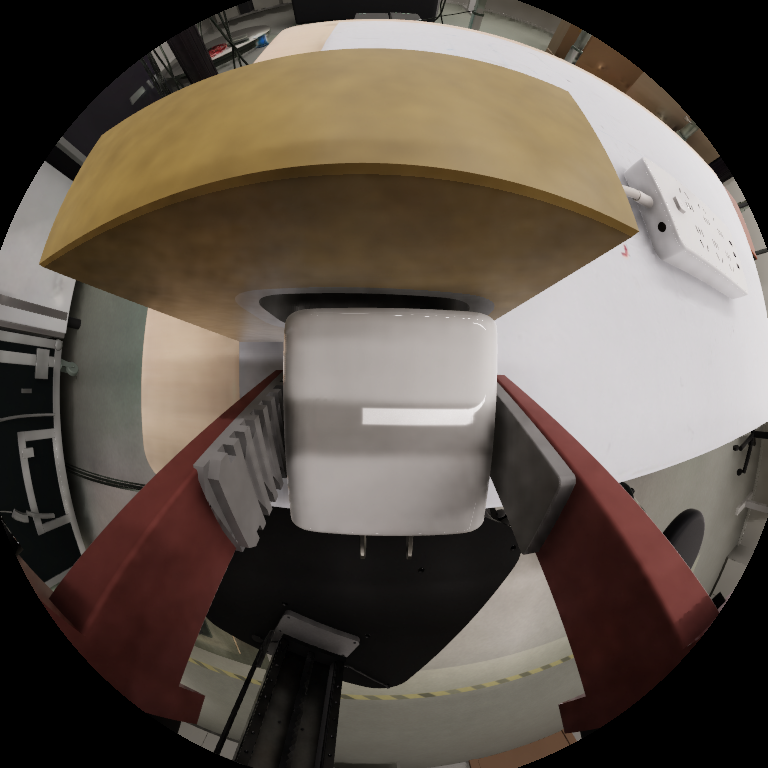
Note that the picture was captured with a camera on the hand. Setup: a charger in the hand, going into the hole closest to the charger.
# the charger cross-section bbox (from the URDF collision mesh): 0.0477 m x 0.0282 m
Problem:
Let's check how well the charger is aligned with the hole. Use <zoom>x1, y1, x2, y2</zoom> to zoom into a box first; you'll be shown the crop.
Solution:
<zoom>210, 290, 660, 740</zoom>
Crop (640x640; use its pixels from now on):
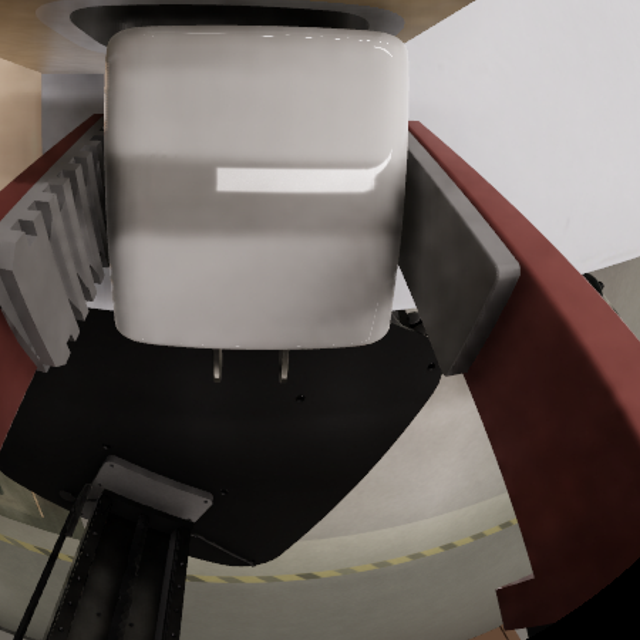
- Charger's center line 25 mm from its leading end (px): (254, 187)
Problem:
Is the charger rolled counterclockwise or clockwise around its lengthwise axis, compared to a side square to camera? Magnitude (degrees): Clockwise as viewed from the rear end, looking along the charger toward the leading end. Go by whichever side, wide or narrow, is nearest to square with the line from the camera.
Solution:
1° clockwise
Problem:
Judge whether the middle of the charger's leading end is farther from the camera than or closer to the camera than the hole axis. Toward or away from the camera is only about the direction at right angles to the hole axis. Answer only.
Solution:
Closer
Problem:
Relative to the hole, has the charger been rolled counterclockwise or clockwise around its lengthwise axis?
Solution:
Counterclockwise
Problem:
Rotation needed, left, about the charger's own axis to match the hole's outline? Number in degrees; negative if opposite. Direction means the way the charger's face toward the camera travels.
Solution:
-2
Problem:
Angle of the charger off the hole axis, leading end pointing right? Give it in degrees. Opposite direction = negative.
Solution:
-1
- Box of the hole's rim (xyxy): [69, 4, 367, 56]
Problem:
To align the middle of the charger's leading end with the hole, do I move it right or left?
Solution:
Left
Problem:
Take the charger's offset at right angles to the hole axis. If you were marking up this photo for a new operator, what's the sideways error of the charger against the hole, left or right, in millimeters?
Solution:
Right, 6.7 mm
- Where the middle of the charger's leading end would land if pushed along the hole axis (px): (257, 26)
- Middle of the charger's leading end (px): (257, 40)
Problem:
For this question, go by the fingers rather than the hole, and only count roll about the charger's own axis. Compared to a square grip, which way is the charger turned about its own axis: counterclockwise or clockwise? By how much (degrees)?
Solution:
1° clockwise
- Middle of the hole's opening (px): (219, 34)
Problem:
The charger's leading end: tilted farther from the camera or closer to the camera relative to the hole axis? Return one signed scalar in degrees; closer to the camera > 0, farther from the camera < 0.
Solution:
4
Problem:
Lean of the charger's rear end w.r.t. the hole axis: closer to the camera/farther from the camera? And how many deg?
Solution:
4° farther
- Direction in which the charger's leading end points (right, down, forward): [0.02, -1.00, -0.04]
